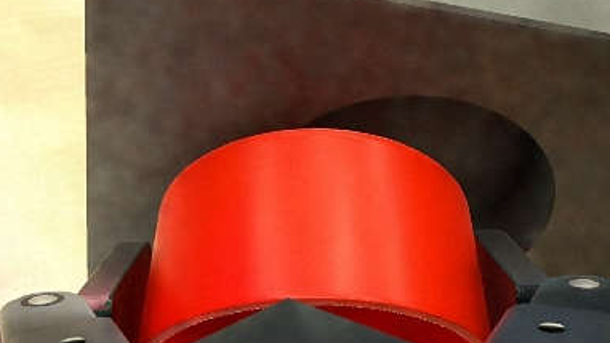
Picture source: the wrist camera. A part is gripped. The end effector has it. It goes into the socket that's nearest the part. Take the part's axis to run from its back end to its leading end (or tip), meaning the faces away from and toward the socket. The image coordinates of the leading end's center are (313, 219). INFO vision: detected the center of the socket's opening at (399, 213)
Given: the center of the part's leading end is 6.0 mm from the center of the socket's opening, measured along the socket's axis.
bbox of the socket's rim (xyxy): [250, 95, 555, 302]
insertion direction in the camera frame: [0.03, -0.75, 0.67]
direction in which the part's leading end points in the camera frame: [0.01, -0.84, 0.54]
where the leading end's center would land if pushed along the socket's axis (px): (313, 197)
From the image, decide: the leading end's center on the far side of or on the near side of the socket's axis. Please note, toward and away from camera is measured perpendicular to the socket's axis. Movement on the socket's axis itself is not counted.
near side
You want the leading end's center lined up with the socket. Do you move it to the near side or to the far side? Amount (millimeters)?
far side, 5.9 mm
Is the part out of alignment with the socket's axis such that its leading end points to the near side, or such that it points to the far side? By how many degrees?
near side, 9.2°
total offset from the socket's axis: 18.4 mm
